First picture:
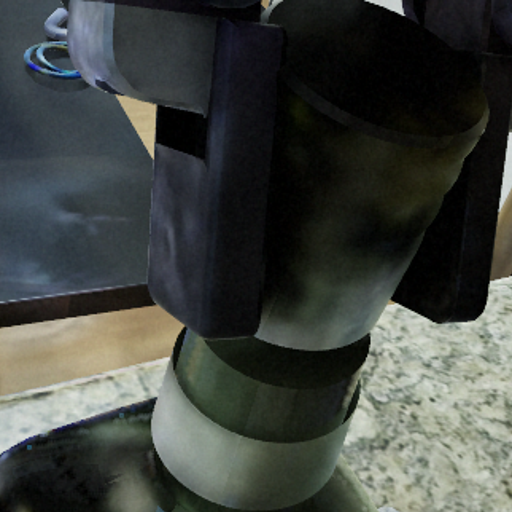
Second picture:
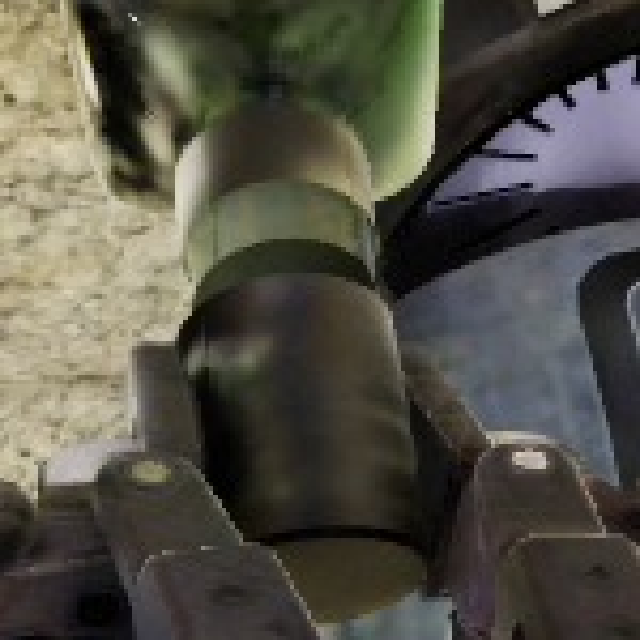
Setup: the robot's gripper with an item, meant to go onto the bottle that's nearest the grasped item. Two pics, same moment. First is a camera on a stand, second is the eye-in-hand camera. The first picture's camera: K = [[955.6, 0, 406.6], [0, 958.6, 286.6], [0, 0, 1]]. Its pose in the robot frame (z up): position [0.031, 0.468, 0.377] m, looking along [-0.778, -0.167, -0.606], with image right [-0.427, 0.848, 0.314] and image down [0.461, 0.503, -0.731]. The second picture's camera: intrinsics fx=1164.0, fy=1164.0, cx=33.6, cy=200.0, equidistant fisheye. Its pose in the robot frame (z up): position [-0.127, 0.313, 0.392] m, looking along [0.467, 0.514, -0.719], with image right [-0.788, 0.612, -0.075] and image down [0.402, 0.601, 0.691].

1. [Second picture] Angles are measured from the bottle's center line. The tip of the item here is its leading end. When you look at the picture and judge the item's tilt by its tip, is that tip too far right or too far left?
The tip is too far left.

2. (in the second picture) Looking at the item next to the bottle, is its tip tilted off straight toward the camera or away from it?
Its tip is tilted off toward the camera.

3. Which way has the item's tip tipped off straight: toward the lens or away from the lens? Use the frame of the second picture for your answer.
Toward the lens, by 5°.

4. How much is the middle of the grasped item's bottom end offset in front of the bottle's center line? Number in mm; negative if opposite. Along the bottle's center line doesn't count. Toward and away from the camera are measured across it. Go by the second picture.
2.3
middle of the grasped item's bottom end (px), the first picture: (287, 269)
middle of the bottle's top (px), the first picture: (284, 321)
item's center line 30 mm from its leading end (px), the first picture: (359, 108)
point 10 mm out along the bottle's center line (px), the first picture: (300, 273)
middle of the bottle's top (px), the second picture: (285, 303)
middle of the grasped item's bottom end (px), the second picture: (284, 340)
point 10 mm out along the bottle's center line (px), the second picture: (289, 356)
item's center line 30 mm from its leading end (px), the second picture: (306, 533)
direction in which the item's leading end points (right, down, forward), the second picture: [0.03, -0.75, 0.67]
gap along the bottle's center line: 8.8 mm
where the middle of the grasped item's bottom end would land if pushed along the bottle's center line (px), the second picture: (280, 293)
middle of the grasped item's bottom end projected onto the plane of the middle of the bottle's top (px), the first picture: (273, 312)

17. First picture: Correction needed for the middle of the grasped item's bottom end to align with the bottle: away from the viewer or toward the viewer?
toward

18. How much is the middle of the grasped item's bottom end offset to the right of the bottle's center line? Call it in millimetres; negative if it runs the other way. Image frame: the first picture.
-2.0

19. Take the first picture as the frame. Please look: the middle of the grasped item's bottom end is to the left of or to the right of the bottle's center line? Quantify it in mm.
left, 2.0 mm
